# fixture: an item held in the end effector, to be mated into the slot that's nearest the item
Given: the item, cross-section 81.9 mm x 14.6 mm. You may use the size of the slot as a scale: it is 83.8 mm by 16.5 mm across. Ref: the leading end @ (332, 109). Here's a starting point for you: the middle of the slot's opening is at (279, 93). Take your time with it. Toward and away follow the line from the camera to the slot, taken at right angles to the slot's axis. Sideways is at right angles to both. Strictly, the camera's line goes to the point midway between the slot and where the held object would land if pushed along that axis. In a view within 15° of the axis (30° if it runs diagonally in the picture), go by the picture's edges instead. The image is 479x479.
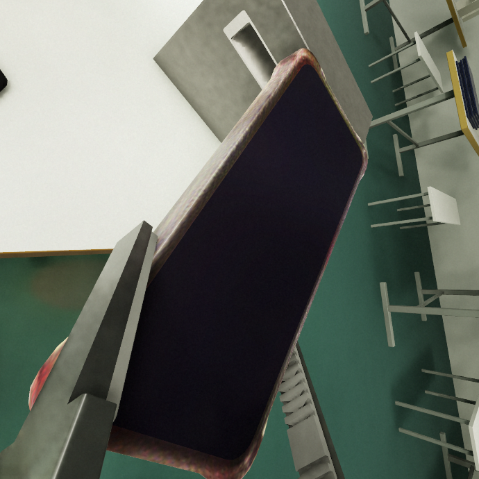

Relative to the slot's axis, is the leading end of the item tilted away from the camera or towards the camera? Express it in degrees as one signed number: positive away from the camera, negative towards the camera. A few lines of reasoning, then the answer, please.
If it were straight, the item would be seen about 30° from end-on
It's seen about 39° from end-on
Its tail end leans 39 - 30 = 9° away from the camera, so its leading end points towards the camera
Answer: -9
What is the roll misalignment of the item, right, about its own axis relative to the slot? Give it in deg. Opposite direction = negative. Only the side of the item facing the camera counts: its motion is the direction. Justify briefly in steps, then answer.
Across its leading end, its midline runs from (301, 55) to (357, 153)
Matched to the slot, that would run from (300, 55) to (359, 152)
So it's rolled about 1° right
Answer: 1
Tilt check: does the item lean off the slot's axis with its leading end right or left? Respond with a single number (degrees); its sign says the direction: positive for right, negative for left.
0
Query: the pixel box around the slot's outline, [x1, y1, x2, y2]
[230, 21, 322, 148]
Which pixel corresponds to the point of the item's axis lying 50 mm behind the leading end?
(301, 167)
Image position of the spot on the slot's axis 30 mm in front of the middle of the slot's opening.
(261, 117)
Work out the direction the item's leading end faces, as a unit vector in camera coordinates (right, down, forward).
[0.43, -0.77, 0.47]
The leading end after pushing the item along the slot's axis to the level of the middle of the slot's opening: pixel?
(334, 104)
